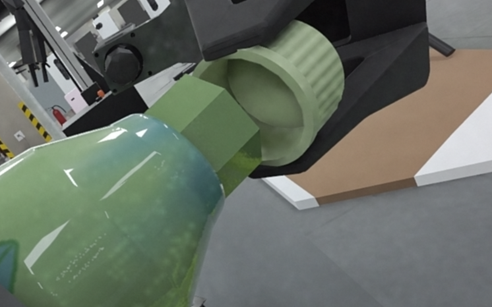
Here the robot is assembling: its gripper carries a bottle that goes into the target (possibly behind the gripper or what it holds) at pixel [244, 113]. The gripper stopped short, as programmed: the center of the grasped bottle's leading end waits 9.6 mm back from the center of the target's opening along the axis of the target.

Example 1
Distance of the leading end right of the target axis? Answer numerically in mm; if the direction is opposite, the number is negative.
-3.5
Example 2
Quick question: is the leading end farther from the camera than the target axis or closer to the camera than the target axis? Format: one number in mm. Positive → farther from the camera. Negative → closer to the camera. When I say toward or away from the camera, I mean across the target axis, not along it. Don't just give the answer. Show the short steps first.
Leading end at (214, 123), target at (244, 113)
Gap along the axis ≈ 9.6 mm
Pushed straight in, it lands at (238, 98)
Its miss has a component of 6.3 px closer to the camera
Scale that way ≈ 3.12 px/mm
Offset = 6.3 / 3.12 = 2.0 mm
Final answer: -2.0
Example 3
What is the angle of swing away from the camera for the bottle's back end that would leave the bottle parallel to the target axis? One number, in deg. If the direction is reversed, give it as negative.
-12
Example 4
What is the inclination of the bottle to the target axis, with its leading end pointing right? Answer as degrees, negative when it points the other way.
1
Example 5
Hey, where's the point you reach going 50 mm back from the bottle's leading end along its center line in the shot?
(54, 282)
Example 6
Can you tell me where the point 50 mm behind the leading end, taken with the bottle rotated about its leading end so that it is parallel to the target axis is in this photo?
(55, 286)
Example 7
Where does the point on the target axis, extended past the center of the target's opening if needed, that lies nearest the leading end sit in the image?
(221, 137)
